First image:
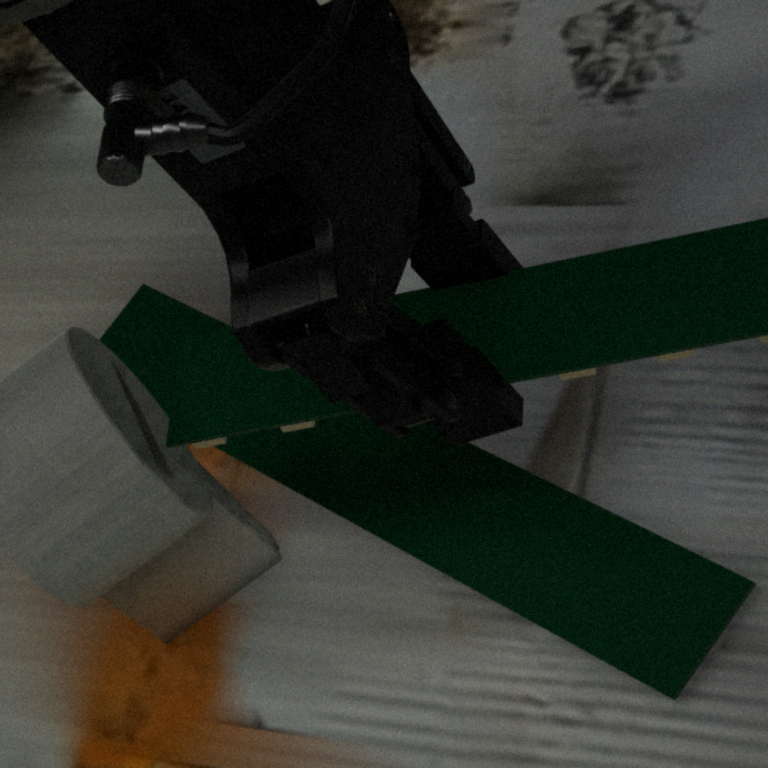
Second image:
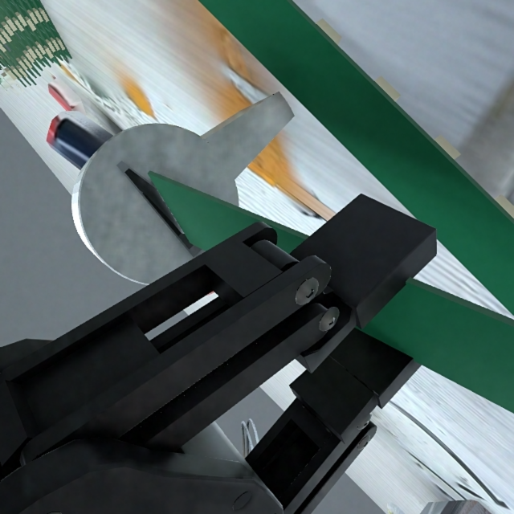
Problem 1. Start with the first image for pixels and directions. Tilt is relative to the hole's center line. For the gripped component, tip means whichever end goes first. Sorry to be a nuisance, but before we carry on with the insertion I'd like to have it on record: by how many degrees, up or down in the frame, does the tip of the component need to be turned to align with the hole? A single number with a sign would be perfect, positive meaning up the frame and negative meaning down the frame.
-23°
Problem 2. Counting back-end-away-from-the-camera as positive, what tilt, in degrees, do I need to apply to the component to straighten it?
17 degrees
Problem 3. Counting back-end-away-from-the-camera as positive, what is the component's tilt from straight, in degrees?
-17 degrees
